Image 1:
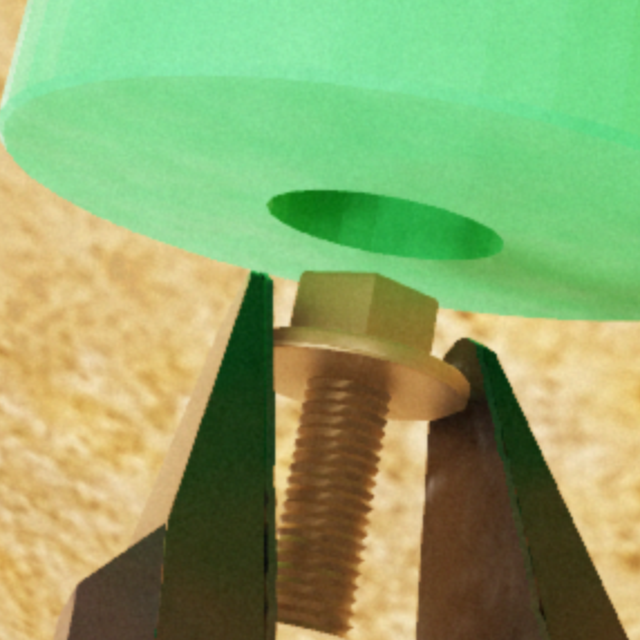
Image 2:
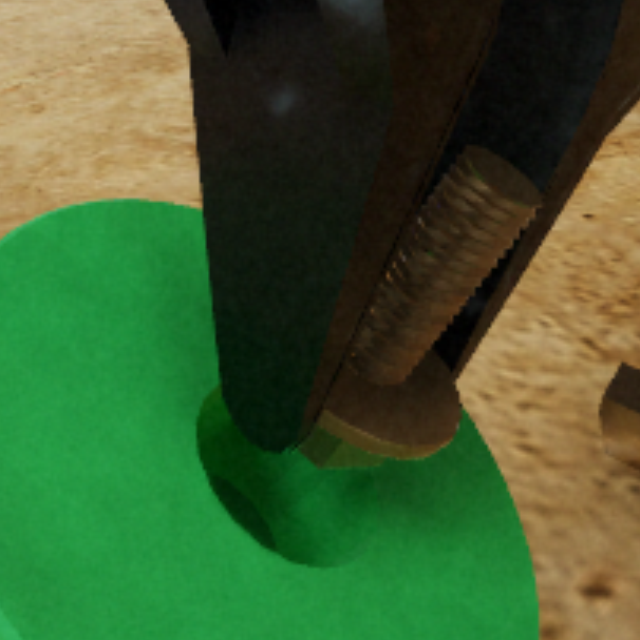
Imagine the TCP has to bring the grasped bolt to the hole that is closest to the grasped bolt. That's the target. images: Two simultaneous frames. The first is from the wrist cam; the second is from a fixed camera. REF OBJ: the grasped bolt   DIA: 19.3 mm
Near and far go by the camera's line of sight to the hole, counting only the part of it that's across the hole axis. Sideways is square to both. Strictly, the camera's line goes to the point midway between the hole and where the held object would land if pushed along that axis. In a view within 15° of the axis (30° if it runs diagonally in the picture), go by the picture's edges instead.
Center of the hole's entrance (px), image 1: (383, 227)
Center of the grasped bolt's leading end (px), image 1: (365, 295)
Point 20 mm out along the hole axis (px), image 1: (342, 456)
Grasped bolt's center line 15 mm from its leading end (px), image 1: (333, 469)
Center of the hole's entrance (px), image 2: (292, 467)
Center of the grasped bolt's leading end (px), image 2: (320, 419)
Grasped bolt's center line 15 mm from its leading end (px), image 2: (412, 297)
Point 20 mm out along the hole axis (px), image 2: (437, 341)
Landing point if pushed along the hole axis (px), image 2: (277, 457)
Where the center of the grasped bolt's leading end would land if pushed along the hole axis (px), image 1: (378, 221)
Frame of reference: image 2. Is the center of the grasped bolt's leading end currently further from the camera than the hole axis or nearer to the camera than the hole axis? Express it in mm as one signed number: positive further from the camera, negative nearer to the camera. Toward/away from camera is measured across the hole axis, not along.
-0.6
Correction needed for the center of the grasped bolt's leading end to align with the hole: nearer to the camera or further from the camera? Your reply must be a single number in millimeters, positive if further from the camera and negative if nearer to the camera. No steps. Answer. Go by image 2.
0.6
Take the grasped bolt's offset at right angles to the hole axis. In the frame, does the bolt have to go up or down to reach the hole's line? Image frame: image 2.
It has to go down in the frame.
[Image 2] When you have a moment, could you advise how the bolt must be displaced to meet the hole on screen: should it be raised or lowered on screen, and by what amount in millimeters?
Lowered, 1.7 mm
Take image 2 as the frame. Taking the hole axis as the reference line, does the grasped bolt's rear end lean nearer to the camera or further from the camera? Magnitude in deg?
1° nearer
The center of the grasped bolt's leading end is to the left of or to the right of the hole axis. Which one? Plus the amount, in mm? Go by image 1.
0.5 mm left
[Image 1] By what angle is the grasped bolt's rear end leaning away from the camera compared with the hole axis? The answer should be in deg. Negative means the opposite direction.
-9
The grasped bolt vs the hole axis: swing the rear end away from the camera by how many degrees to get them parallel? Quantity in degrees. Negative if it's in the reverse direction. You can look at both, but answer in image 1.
9
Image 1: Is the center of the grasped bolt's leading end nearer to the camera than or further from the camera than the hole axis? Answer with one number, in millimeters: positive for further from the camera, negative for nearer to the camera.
-1.7
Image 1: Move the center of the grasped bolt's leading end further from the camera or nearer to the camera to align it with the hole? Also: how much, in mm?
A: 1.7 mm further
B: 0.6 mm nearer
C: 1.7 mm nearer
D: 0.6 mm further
A
